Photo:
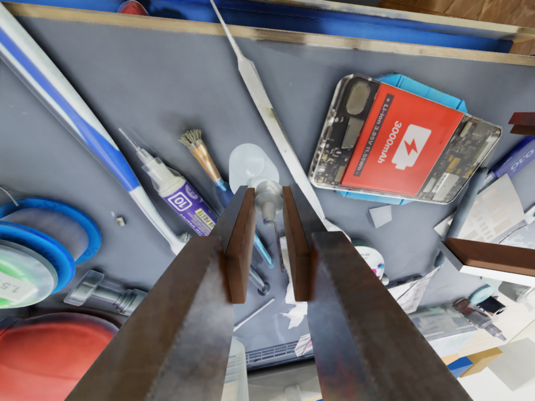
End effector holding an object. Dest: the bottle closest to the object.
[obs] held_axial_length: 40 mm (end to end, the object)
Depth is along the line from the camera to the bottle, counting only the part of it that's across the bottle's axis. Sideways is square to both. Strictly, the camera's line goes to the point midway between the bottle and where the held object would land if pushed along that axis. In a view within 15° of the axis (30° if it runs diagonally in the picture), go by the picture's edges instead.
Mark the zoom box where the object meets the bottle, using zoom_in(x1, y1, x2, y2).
zoom_in(240, 140, 340, 240)
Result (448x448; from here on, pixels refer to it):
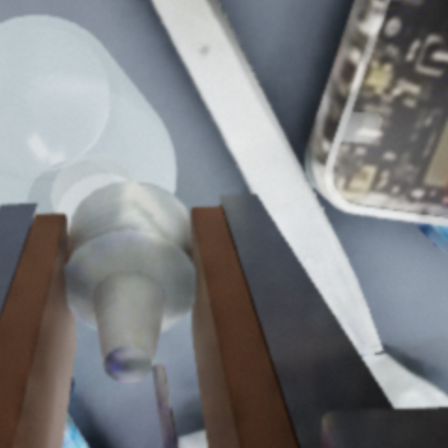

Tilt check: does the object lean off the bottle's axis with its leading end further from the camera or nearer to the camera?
nearer

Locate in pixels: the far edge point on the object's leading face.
[154, 281]

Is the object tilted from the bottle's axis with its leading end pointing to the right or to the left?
right

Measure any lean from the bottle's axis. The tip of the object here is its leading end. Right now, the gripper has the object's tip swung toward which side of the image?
Right

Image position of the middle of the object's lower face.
[131, 235]

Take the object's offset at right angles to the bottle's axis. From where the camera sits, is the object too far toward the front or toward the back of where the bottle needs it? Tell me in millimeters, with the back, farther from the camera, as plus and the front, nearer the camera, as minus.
+1.2 mm

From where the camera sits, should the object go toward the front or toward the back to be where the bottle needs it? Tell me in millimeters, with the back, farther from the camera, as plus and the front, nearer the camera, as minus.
-1.2 mm

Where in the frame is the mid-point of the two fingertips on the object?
[131, 276]

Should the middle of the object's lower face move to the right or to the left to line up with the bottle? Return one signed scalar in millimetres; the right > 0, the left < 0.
-1.9

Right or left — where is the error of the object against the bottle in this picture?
Right

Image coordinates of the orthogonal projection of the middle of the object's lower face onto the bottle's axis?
[110, 233]

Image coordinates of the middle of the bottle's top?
[102, 215]

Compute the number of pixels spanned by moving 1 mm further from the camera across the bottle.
8.4

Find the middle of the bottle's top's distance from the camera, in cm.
8.8 cm
